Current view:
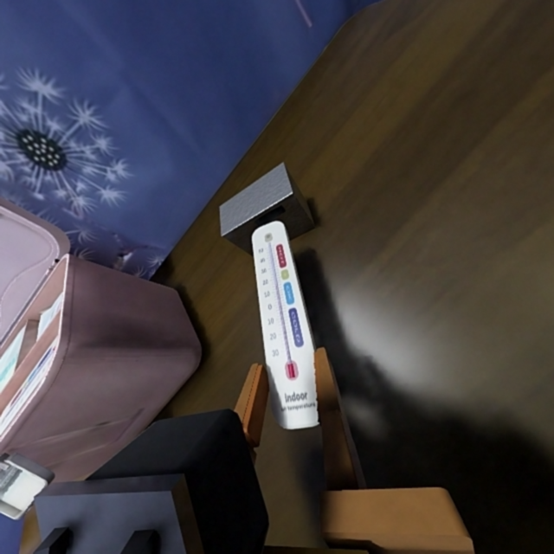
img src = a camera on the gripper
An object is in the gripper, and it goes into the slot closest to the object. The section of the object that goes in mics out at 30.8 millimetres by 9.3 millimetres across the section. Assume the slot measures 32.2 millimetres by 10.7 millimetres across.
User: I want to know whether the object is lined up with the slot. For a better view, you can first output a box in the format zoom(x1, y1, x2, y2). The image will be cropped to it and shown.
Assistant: zoom(170, 110, 410, 350)
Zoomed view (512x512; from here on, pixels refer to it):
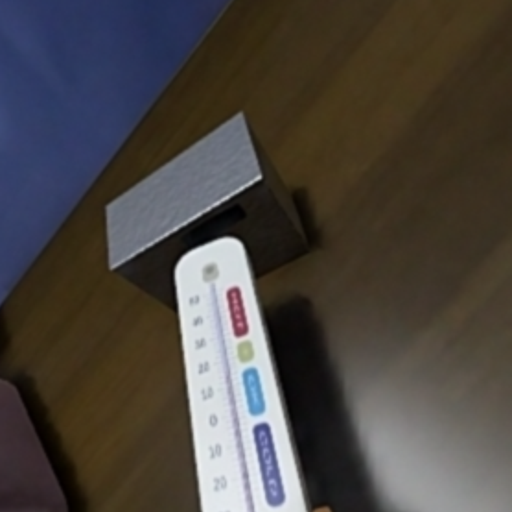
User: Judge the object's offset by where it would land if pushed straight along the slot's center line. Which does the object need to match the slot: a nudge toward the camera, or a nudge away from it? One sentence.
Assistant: It needs a nudge away from the camera.
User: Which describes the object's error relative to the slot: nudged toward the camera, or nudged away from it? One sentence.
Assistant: It's nudged toward the camera.
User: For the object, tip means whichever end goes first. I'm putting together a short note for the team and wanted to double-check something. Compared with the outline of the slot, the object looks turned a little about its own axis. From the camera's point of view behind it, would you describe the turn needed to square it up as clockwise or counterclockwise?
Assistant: Counterclockwise
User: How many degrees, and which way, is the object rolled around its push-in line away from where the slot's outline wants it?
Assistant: 9.8° clockwise.
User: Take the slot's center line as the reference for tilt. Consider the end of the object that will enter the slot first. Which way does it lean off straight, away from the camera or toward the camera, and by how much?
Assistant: Away from the camera, 4.0°
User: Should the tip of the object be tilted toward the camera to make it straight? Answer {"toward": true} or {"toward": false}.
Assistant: {"toward": true}
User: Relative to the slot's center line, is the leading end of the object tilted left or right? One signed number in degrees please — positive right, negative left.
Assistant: 0.9
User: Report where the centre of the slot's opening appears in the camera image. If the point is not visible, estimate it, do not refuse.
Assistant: (212, 226)
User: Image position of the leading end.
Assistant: (209, 250)
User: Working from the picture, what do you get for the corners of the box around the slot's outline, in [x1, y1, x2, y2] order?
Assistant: [181, 204, 246, 247]
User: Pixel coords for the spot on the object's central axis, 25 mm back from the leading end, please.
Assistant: (217, 296)
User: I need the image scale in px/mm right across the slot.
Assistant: 2.2
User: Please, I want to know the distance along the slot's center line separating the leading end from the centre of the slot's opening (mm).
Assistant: 19.4
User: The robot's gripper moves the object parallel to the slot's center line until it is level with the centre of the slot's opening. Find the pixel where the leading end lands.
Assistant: (202, 217)
